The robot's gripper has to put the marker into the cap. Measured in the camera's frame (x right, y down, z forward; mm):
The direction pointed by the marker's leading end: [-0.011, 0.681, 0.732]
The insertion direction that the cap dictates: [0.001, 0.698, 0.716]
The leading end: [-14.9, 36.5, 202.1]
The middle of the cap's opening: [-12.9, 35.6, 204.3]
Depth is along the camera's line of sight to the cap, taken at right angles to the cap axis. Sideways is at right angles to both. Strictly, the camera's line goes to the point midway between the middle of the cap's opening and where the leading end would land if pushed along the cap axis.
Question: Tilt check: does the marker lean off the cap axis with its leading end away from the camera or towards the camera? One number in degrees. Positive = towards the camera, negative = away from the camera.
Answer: -1

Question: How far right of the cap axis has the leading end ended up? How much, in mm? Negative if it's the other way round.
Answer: -2.3

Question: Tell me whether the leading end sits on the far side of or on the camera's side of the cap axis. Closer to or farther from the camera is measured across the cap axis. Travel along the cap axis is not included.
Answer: camera's side

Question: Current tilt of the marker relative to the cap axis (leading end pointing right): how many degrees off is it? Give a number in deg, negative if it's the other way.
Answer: -1
